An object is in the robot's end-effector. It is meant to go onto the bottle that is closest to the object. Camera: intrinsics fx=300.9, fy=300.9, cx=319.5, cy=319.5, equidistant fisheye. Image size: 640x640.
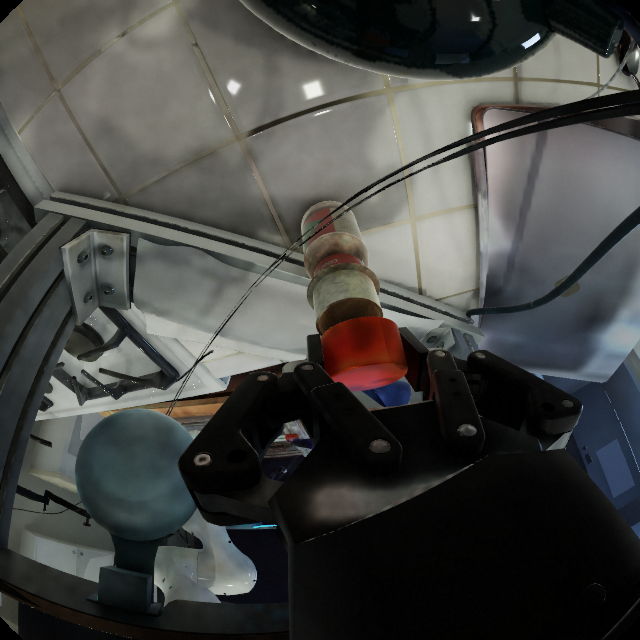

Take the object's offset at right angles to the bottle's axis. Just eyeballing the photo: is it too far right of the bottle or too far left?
It's too far right.
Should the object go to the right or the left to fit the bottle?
It should go to the left.
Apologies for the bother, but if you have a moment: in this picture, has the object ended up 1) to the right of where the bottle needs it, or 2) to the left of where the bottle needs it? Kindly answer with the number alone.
1
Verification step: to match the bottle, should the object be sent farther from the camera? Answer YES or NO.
NO
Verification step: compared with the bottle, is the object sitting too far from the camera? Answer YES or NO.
YES
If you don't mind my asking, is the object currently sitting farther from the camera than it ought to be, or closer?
farther
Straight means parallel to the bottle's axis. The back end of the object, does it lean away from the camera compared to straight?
Yes
